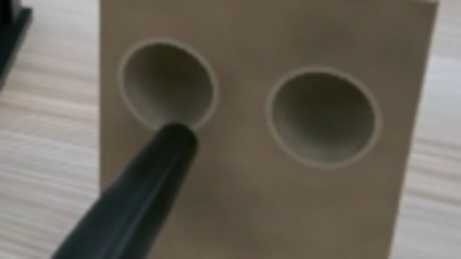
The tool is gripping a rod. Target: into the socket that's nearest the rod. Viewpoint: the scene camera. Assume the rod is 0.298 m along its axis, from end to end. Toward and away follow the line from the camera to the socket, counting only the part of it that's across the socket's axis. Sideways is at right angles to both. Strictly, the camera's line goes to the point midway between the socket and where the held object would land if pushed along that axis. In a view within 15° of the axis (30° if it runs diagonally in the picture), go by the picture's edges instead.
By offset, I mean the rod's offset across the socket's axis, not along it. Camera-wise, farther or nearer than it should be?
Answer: Farther
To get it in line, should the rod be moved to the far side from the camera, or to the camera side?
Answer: To the camera side, 2.3 mm.
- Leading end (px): [180, 137]
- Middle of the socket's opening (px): [166, 87]
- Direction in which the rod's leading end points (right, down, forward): [0.42, -0.42, 0.80]
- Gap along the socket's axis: 6.3 mm
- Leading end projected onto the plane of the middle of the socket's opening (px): [192, 118]
